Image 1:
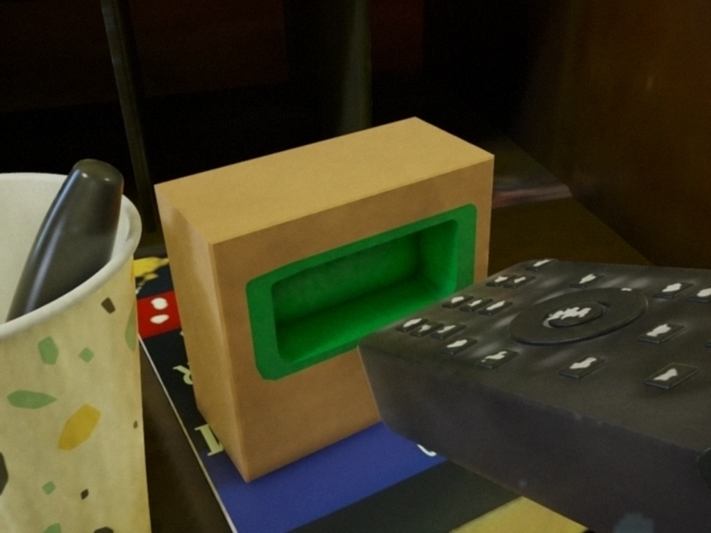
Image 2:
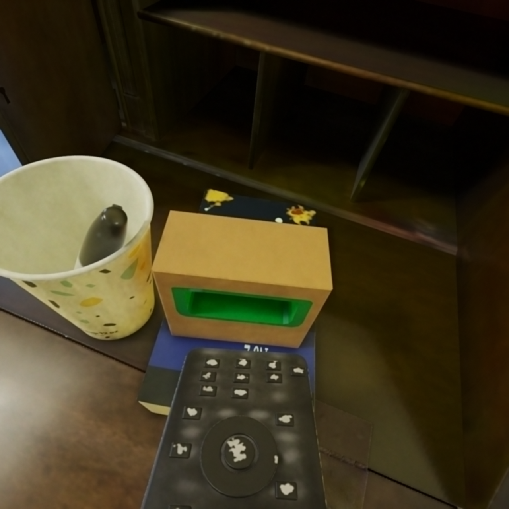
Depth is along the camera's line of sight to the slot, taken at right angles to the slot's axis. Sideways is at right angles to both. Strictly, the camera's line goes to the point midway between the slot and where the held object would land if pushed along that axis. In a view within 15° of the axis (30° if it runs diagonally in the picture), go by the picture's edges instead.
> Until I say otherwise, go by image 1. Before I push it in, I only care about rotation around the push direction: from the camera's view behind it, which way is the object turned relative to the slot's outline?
Counterclockwise
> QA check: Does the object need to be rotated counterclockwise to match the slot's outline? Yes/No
No
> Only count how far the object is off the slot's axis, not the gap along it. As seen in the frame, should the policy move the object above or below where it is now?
Below
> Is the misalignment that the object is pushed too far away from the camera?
Yes
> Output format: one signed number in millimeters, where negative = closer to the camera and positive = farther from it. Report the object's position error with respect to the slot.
3.6
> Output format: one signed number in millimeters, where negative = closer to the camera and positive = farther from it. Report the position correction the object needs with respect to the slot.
-3.6
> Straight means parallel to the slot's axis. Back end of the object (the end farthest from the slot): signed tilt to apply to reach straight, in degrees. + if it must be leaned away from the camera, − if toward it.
19°
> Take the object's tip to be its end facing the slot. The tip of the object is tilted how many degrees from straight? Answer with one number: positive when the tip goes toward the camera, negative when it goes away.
-19°
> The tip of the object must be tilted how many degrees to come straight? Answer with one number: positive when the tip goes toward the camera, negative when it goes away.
+19°
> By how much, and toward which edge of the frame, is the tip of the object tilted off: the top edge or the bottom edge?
14° toward the bottom edge
